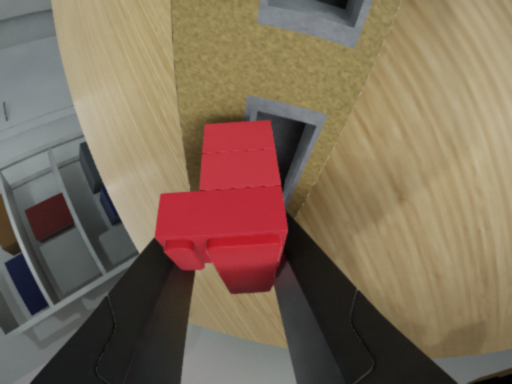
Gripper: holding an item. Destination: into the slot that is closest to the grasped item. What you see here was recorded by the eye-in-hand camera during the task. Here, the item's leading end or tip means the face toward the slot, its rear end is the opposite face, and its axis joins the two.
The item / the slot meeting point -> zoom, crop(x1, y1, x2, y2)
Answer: crop(120, 40, 420, 340)
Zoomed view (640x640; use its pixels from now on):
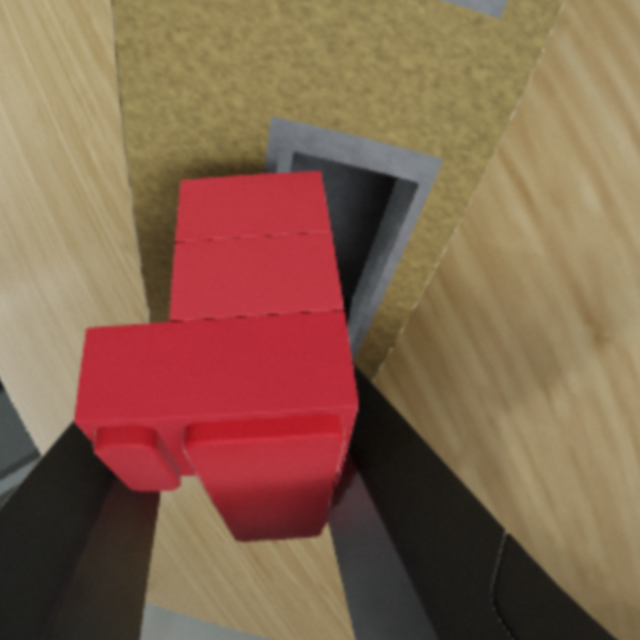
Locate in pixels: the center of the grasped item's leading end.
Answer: (261, 299)
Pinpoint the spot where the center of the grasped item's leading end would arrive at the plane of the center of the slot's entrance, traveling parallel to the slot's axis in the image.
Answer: (272, 262)
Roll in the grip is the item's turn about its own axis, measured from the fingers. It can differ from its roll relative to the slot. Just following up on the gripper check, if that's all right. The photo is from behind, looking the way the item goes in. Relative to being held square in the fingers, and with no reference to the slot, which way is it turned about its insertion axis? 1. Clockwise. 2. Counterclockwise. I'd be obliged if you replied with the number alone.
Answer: 2
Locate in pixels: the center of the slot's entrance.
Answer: (317, 285)
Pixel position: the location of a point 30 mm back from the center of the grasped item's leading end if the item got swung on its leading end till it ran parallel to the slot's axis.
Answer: (205, 495)
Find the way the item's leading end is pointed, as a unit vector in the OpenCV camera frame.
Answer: [-0.07, -0.83, 0.55]
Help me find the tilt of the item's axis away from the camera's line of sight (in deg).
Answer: 53.9 degrees
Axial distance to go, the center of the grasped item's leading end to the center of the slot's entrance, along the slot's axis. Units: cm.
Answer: 0.74 cm
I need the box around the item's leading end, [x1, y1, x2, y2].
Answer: [180, 170, 320, 378]
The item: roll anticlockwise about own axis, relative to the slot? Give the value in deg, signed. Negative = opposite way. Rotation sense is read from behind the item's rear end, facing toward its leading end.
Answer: +7.8
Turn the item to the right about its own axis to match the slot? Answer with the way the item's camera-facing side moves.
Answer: Yes
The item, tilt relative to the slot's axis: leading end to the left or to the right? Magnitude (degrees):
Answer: Left, 15.6 degrees
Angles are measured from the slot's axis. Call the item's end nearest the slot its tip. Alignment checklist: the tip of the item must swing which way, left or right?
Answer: right
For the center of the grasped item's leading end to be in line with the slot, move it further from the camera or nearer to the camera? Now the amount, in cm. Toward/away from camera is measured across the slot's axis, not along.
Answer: Further, 0.28 cm
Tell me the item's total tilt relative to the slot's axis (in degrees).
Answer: 15.7 degrees
